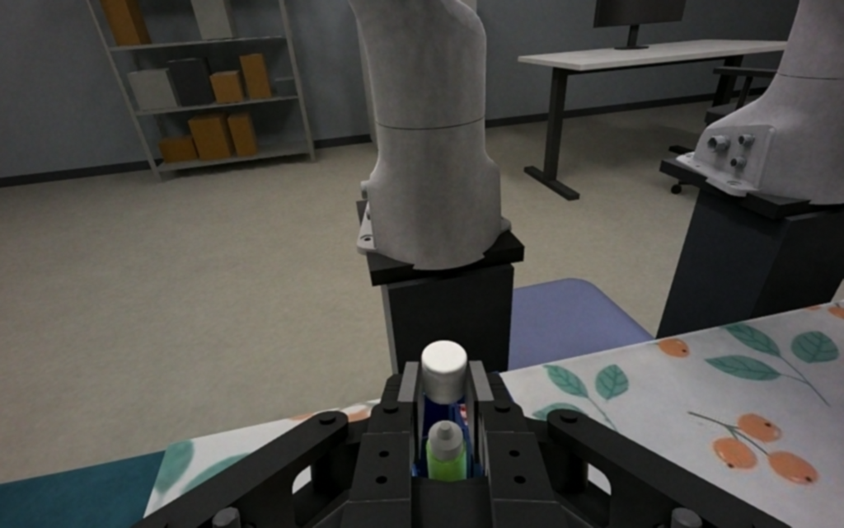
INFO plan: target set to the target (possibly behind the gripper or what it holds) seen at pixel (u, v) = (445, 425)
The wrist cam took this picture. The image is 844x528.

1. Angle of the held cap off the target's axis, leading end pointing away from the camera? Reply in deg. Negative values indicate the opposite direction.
+1
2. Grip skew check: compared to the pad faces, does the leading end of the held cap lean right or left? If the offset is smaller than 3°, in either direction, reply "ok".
ok
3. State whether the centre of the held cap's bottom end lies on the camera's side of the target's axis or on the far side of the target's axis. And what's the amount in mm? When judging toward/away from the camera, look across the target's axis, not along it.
Far side, 3.6 mm
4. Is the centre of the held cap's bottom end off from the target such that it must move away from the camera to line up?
No
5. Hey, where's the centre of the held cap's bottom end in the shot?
(444, 387)
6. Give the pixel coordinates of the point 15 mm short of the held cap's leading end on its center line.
(444, 361)
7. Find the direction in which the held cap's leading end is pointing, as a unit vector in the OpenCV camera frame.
[0.04, 0.85, 0.52]
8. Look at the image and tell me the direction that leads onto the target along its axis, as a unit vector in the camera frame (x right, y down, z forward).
[0.06, 0.86, 0.51]
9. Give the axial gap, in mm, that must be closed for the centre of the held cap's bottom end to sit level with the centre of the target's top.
19.5 mm
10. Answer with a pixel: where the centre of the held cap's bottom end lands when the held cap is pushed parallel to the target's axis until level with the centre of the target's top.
(445, 418)
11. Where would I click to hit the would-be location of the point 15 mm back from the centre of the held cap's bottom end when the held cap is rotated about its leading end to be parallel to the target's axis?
(443, 360)
